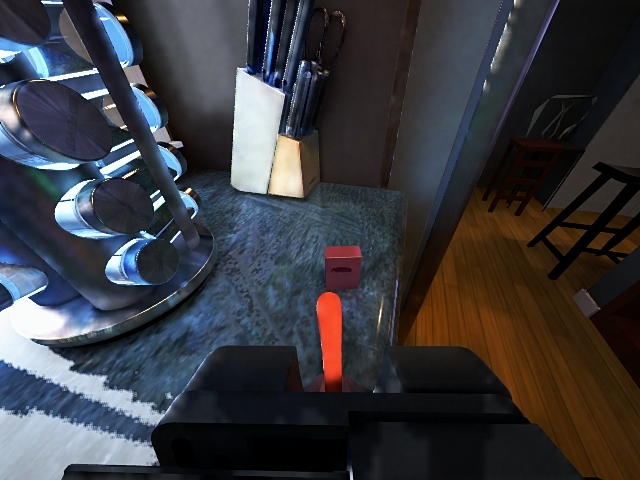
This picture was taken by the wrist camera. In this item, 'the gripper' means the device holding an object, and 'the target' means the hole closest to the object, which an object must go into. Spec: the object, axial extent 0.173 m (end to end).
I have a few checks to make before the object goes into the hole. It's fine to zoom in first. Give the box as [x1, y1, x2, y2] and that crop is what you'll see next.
[230, 240, 400, 410]
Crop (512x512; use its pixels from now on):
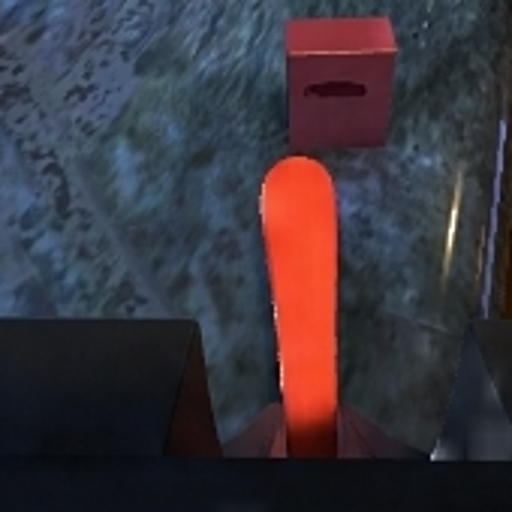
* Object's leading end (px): (297, 161)
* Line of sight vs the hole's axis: 46°
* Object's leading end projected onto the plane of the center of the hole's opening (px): (292, 85)
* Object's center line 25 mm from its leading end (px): (302, 232)
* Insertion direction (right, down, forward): [-0.02, -0.61, 0.79]
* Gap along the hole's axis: 33.6 mm
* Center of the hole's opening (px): (335, 89)
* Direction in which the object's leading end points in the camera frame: [-0.02, -0.62, 0.79]

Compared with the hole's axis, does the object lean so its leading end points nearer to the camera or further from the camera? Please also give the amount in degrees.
0°
